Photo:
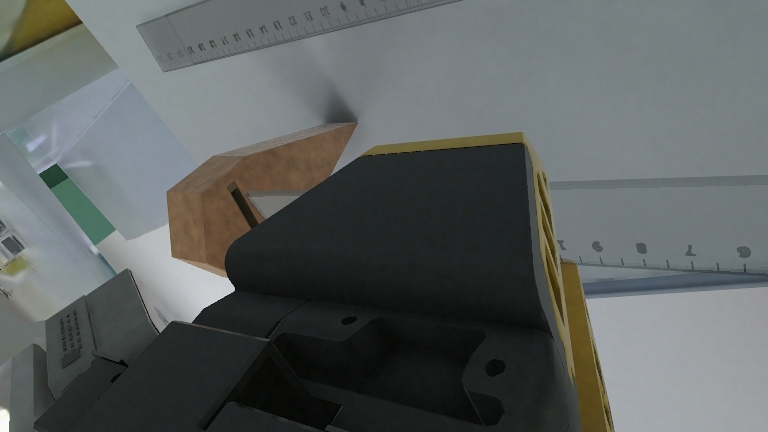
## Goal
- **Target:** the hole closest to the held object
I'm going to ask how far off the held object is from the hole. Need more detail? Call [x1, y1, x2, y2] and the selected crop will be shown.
[190, 160, 310, 280]
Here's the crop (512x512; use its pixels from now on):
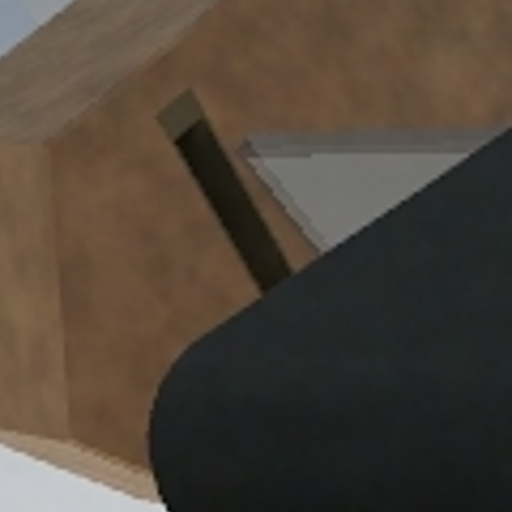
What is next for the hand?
Swing the held object's rear end 4° toward the bottom of the picture, pivoting on its leading end. Roll it 8° clockwise, as seen from its rear end. Move the held object 0.7 mm toward the bottom of the picture and 6.4 mm away from the viewer. Then slide it straight in.
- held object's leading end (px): (329, 259)
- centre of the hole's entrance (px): (264, 260)
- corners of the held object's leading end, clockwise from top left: (242, 133), (419, 361), (409, 375), (230, 148)
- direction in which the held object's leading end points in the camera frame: [-0.79, -0.01, 0.61]
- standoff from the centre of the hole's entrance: 16.4 mm
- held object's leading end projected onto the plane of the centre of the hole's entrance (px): (207, 245)
